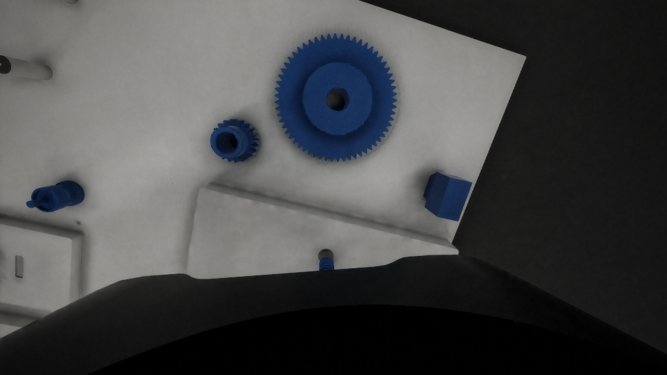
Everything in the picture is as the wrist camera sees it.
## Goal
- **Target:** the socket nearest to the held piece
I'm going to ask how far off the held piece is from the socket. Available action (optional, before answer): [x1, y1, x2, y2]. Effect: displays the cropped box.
[290, 210, 390, 310]
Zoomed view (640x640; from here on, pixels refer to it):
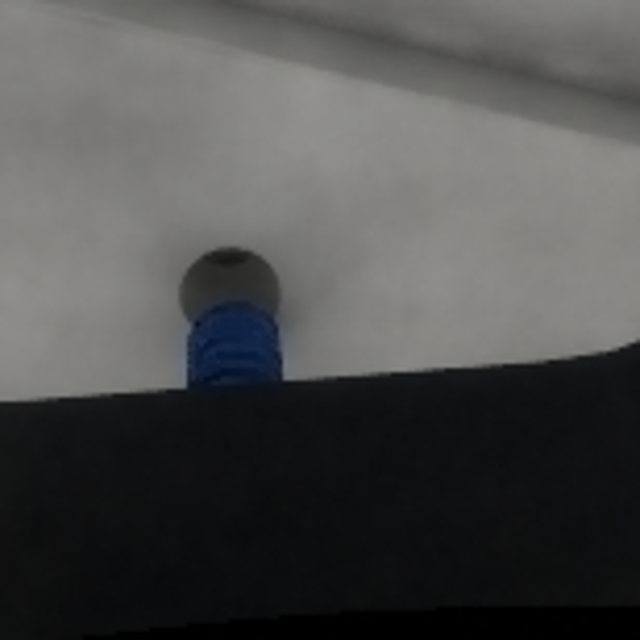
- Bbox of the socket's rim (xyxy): [180, 249, 279, 340]
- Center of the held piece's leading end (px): x=233, y=339
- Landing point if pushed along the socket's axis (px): x=233, y=321
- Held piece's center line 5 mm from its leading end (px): x=234, y=371
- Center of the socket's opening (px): x=230, y=295
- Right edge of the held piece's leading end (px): x=280, y=337
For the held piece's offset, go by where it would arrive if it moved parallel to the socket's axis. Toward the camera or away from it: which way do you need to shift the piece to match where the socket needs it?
Toward
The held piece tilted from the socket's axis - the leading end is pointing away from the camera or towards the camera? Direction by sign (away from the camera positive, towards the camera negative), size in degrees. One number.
-1
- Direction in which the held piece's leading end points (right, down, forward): [-0.04, -0.25, 0.97]
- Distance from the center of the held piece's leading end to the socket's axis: 2.6 mm
